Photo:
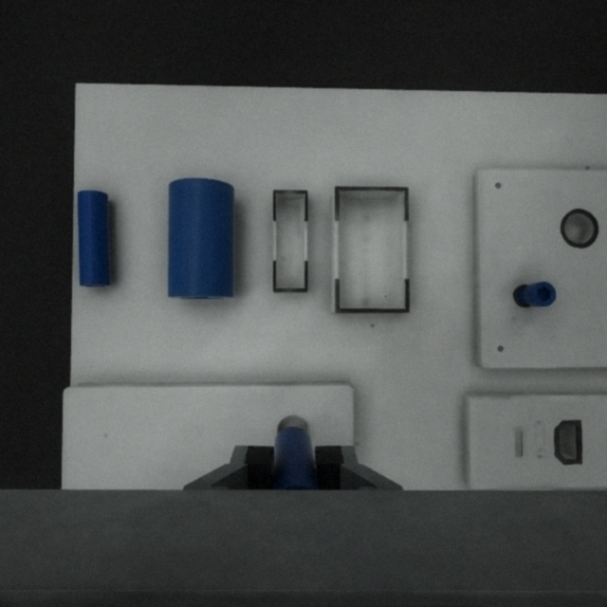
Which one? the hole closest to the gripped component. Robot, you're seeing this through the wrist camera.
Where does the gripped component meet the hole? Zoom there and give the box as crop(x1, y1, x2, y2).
crop(220, 370, 380, 530)
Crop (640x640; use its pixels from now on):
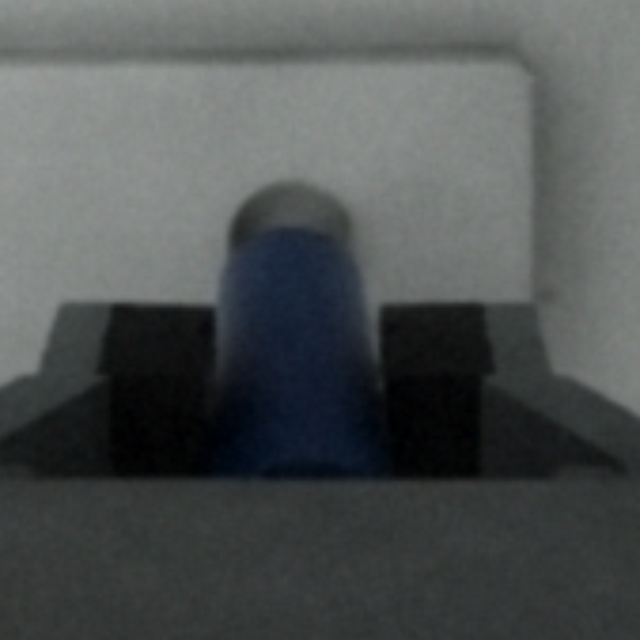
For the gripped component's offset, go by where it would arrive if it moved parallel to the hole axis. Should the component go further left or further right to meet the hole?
right
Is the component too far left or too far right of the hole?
left
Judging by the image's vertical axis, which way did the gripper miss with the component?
Up
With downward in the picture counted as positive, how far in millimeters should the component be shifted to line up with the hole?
+4.8 mm
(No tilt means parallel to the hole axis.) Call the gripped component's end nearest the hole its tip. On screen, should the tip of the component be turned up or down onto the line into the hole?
down
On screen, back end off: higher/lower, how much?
Lower, 9°
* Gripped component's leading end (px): [291, 296]
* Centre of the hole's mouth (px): [292, 246]
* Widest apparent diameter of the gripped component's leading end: 150 px
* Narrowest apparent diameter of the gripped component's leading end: 141 px
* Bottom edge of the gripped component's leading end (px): [291, 367]
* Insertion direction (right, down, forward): [-0.04, 0.03, 1.00]
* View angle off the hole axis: 14°
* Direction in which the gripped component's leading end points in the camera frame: [-0.04, -0.12, 0.99]
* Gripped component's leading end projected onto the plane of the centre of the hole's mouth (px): [285, 209]
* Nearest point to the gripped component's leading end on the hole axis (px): [299, 341]
